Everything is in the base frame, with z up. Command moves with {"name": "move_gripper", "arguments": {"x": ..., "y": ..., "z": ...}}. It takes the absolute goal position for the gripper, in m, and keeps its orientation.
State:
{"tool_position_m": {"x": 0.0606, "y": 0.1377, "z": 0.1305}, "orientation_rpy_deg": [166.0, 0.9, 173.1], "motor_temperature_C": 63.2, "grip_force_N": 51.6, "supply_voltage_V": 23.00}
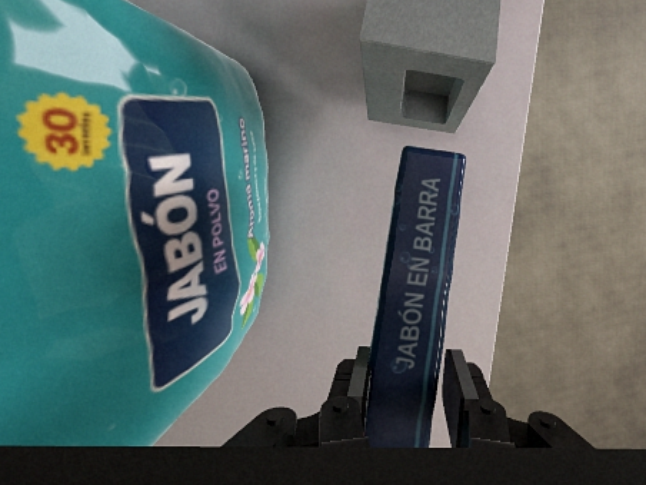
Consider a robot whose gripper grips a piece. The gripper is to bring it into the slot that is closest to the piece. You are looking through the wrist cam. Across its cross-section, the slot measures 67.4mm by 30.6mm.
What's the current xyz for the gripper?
{"x": 0.0606, "y": 0.1377, "z": 0.1305}
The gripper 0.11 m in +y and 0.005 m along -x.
{"name": "move_gripper", "arguments": {"x": 0.0556, "y": 0.2477, "z": 0.1305}}
